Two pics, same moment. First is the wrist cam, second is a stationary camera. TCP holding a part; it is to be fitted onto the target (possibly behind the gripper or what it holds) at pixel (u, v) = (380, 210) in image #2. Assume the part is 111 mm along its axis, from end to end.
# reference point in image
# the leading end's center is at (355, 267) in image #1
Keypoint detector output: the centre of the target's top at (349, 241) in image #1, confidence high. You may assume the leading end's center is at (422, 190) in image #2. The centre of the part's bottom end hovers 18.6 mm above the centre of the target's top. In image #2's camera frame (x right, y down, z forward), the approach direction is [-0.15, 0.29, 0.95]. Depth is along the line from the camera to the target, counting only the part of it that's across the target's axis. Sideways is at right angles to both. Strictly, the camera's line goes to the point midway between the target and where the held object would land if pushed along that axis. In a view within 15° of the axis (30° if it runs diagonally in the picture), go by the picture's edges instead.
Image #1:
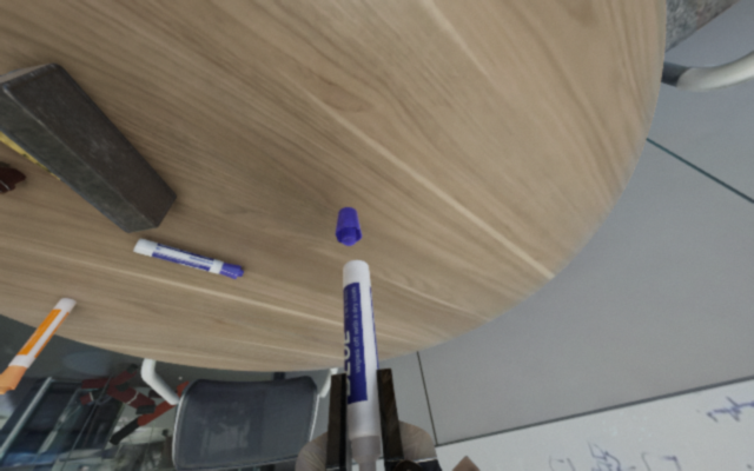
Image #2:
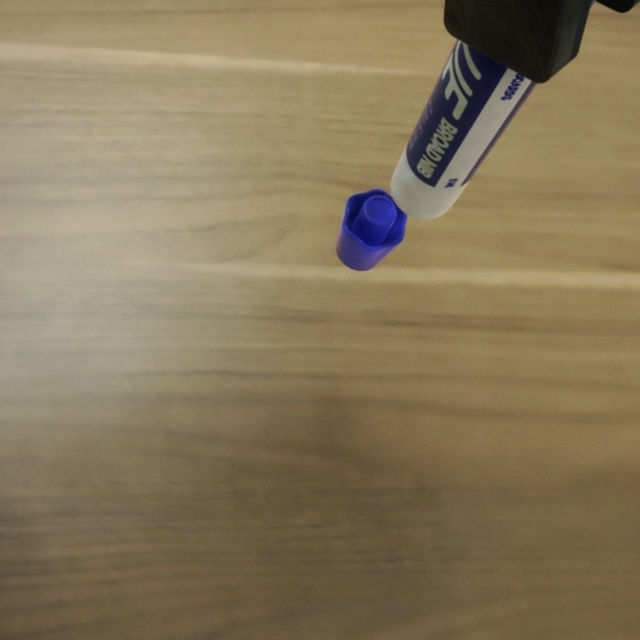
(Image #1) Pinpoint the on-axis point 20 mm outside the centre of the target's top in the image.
(350, 264)

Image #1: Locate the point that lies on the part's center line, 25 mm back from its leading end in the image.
(357, 300)

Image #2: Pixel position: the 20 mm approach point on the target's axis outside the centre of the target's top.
(398, 177)

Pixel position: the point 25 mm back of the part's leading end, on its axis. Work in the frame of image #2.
(451, 139)

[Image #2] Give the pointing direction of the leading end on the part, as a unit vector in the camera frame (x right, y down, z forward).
[-0.14, 0.29, 0.95]

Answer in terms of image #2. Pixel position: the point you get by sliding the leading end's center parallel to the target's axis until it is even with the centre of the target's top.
(403, 219)

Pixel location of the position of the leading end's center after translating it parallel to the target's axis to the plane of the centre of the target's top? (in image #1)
(354, 247)

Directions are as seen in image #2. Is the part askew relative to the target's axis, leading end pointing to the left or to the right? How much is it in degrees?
1.1° right
